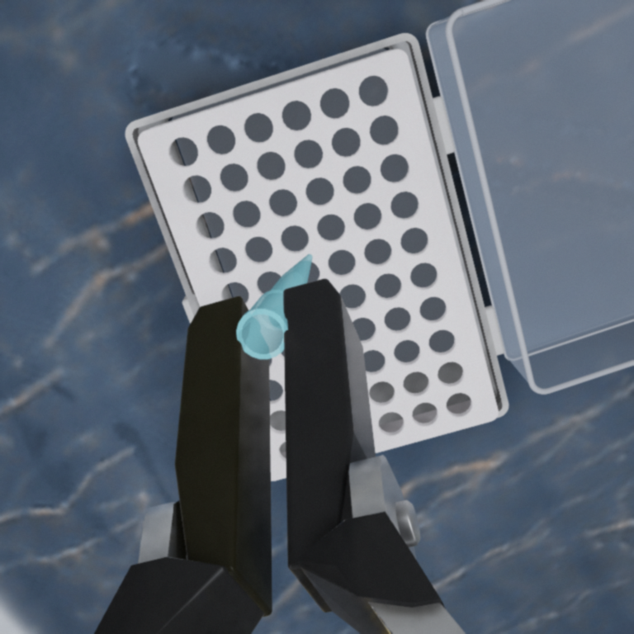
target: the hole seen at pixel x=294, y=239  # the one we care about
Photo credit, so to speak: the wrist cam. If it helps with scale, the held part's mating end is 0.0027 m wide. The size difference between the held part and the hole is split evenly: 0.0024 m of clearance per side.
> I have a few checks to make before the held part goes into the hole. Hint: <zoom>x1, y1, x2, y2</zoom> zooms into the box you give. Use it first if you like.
<zoom>250, 190, 350, 290</zoom>
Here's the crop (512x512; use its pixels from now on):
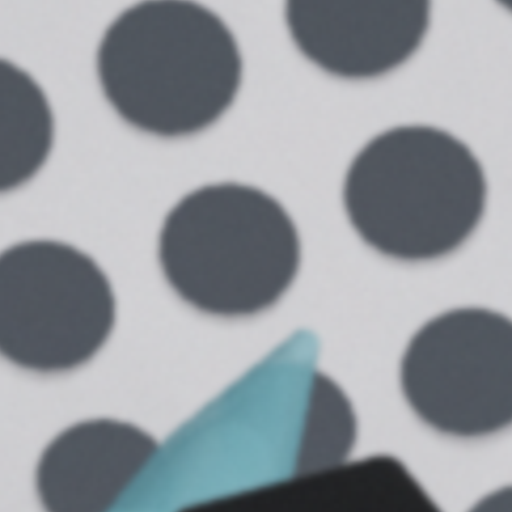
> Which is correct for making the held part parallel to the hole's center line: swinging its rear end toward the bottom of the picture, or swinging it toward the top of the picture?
Down
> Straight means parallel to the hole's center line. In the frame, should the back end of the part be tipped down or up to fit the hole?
down
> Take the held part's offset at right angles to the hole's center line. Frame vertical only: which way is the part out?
Toward the bottom
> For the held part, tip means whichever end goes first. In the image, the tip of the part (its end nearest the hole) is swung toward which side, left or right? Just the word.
right
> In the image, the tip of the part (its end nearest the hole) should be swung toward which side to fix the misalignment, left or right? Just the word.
left
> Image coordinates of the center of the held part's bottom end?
[304, 344]
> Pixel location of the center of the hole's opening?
[228, 254]
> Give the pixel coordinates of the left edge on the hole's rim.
[156, 254]
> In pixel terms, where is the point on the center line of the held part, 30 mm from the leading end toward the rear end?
[222, 475]
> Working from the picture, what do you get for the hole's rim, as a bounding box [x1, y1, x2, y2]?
[157, 184, 299, 323]
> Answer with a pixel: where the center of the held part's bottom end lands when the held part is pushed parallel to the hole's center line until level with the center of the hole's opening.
[305, 289]
